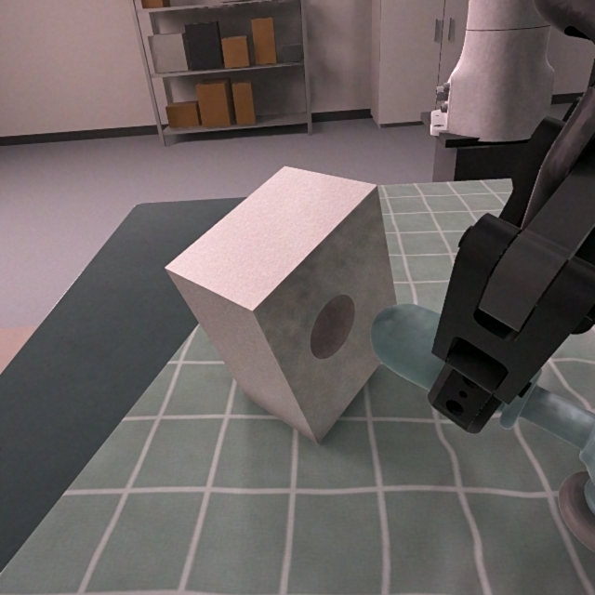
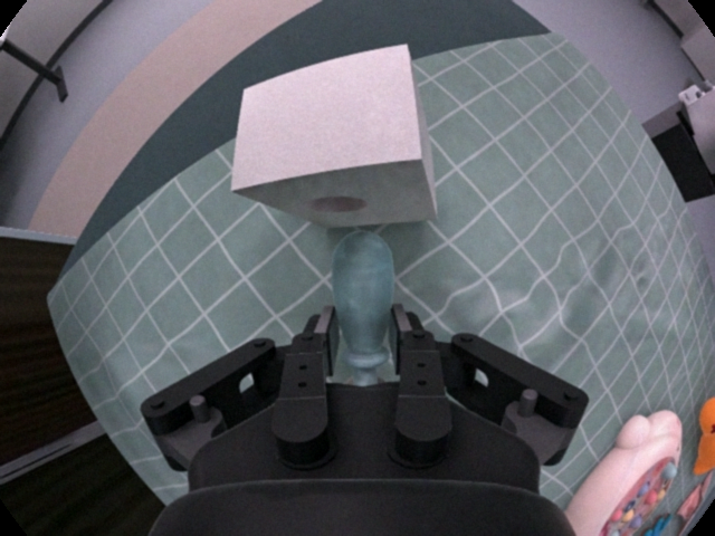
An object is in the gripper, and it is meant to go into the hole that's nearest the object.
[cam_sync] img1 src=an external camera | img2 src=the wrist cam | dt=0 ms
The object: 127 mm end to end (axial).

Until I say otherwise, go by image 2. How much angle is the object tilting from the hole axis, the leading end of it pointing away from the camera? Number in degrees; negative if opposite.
-7
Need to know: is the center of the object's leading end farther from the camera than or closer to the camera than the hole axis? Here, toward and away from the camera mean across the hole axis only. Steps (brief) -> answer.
Image 2: leading end at [361, 230], hole at [337, 205]
Image 1: leading end at [375, 321], hole at [333, 327]
Let g be the gap along the axis, d the offset away from image 2's camera, and s the offset to the right in image 2
s ≈ 12.2 mm
In image 2 it looks 13.0 mm out along the axis: 0.96 g + 0.26 d - 0.01 s = 13.0
In image 1 it looks -10.1 mm across the axis (down is positive): 0.76 d - 0.65 s = -10.1
Solving: g = 14.4 mm, d = -2.9 mm
Answer: closer
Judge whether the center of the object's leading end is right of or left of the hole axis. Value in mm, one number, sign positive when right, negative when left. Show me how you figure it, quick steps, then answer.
Leading end at [361, 230], hole at [337, 205]
Gap along the axis ≈ 14.3 mm
Pushed straight in, it lands at [360, 203]
Its miss has a component of 23.7 px right
Scale that way ≈ 1.94 px/mm
Offset = 23.7 / 1.94 = 12.2 mm
Answer: 12.2
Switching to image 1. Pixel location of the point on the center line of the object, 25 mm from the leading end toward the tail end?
[424, 347]
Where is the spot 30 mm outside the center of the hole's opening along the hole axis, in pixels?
[390, 352]
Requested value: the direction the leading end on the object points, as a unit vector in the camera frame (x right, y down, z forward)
[-0.74, -0.41, 0.53]
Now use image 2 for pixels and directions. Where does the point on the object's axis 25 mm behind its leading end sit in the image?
[362, 279]
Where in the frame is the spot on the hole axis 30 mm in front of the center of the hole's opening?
[338, 262]
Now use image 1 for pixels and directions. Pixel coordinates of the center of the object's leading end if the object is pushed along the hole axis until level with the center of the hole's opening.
[349, 310]
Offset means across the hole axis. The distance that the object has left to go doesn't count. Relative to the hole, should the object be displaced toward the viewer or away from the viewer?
Toward the viewer
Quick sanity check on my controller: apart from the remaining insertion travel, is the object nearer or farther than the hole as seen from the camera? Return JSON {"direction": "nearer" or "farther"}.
{"direction": "farther"}
